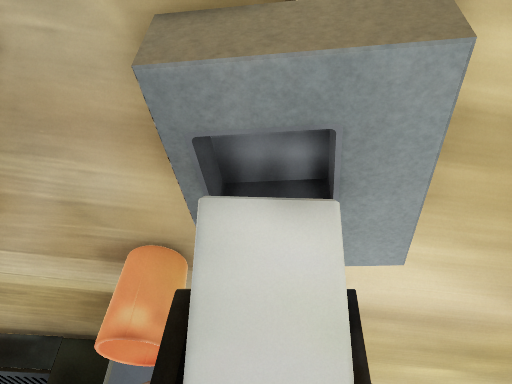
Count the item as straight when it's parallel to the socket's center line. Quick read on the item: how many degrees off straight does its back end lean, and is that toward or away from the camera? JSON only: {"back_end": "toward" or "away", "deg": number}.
{"back_end": "away", "deg": 16}
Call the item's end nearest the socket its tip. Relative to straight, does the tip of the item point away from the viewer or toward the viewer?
toward
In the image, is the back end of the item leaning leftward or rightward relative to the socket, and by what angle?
Rightward, 2°
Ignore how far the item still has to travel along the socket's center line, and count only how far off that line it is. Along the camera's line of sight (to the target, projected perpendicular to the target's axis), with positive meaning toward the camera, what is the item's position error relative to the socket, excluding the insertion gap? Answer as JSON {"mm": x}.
{"mm": 2.3}
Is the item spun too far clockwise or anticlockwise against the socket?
clockwise
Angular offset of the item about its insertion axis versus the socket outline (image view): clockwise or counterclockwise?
clockwise
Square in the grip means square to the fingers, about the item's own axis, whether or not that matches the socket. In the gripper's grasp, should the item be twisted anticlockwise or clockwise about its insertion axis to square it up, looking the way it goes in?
Anticlockwise
